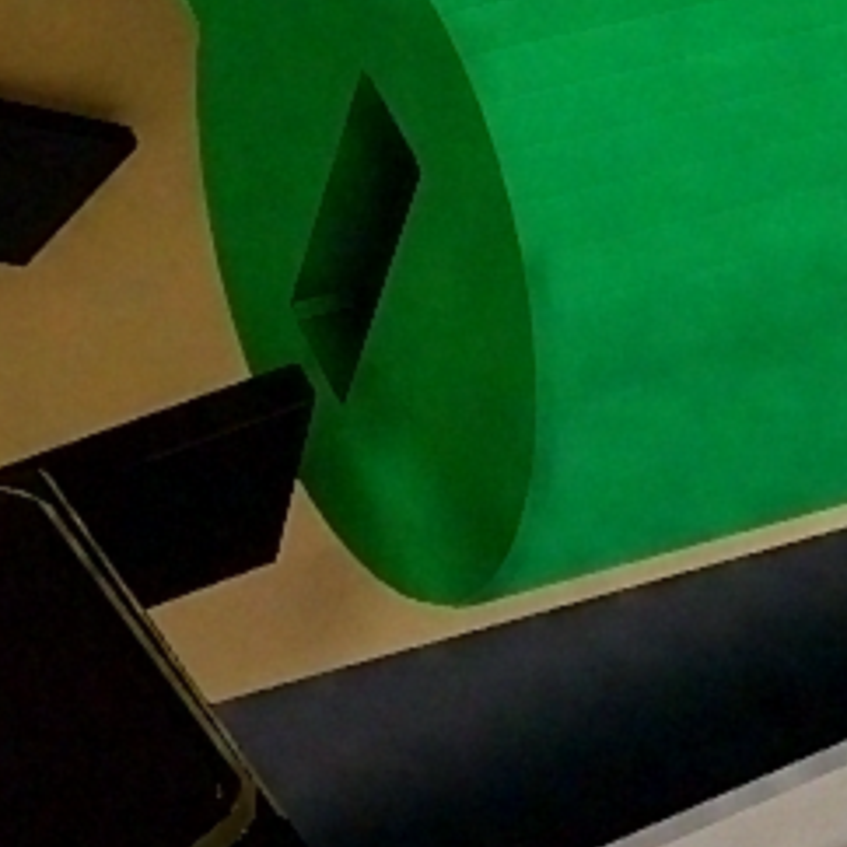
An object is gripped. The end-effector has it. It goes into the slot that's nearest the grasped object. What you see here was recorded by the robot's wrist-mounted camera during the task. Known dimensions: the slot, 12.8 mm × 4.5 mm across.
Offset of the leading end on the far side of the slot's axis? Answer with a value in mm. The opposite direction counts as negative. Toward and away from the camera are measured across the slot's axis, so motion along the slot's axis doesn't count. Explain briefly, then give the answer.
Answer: Leading end at (287, 463), slot at (352, 241)
Gap along the axis ≈ 5.5 mm
Pushed straight in, it lands at (442, 424)
Its miss has a component of 41.3 px toward the camera
Scale that way ≈ 12.62 px/mm
Offset = 41.3 / 12.62 = 3.3 mm
So: -3.3
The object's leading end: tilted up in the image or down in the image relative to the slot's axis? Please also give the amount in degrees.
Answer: Up, 5°
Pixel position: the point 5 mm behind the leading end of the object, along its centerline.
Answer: (145, 515)
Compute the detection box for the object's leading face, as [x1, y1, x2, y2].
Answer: [258, 359, 319, 562]
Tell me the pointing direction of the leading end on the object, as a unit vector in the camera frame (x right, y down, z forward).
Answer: [0.91, -0.27, 0.31]
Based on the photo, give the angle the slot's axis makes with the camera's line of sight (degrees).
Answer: 66°
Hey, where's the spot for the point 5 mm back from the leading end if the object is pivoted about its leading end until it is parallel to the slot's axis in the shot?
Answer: (142, 500)
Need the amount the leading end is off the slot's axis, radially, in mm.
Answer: 7.2 mm
